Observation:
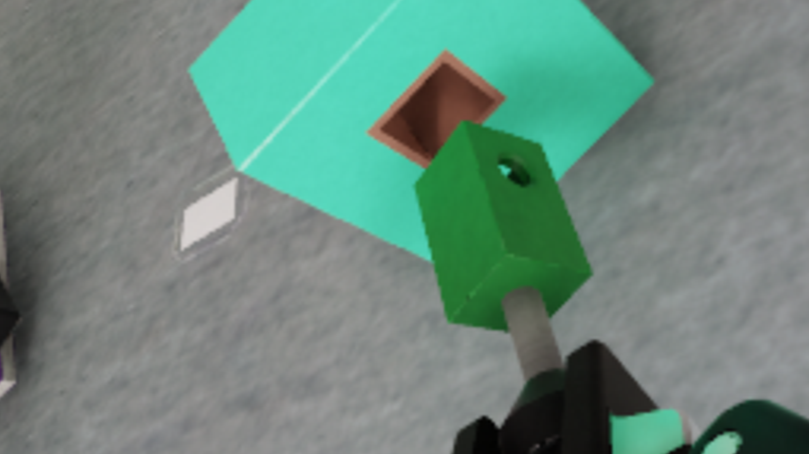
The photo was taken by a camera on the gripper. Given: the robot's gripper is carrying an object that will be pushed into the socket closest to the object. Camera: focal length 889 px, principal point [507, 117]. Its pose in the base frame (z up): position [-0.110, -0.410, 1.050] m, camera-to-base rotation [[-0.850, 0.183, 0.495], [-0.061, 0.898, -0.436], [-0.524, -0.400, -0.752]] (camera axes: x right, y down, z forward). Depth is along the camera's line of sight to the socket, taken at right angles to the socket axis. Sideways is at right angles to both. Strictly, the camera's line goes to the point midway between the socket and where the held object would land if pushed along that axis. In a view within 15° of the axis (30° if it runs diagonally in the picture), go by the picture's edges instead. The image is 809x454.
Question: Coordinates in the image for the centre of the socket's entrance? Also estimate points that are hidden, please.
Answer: [439, 114]
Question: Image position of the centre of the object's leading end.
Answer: [477, 163]
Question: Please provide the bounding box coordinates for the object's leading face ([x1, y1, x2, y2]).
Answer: [412, 118, 541, 204]
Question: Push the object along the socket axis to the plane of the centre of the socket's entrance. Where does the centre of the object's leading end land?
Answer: [436, 110]
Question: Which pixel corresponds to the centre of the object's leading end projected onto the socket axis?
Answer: [480, 167]
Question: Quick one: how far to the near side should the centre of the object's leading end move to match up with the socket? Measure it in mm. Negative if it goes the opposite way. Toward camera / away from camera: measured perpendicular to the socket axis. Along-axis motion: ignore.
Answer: -1.8
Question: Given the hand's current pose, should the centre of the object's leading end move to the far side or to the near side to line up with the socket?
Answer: Far side
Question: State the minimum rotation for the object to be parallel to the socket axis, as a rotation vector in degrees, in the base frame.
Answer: [-5, -5, 14]
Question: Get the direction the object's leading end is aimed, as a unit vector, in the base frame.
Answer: [0.43, -0.89, -0.12]
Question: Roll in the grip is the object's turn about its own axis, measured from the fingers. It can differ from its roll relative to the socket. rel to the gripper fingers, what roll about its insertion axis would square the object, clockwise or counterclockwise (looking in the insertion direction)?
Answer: clockwise
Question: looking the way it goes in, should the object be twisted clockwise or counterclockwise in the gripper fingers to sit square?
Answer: clockwise
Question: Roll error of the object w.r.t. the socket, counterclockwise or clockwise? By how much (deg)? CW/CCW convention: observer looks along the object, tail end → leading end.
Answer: Counterclockwise, 19.9°
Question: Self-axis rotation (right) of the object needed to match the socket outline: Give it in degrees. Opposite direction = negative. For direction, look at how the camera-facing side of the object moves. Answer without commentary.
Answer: 19.9
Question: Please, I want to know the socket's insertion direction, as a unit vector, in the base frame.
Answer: [0.64, -0.77, 0.00]
